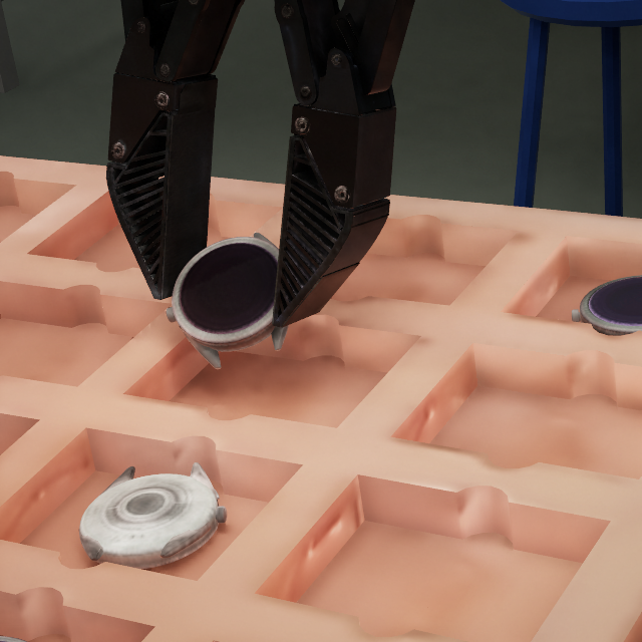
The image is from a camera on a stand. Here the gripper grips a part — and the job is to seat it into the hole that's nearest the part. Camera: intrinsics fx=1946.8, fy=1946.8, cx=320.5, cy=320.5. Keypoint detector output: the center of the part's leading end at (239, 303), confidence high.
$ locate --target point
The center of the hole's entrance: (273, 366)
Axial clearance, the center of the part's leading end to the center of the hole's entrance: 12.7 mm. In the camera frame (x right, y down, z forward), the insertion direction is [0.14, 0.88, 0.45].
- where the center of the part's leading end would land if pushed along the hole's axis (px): (245, 336)
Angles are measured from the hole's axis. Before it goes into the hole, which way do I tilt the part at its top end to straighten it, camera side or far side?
Far side
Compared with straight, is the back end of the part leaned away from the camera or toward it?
Toward the camera
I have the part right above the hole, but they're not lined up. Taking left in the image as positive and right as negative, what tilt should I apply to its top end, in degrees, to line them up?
-12.3°
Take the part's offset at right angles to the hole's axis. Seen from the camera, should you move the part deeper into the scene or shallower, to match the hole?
Shallower
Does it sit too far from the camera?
Yes.
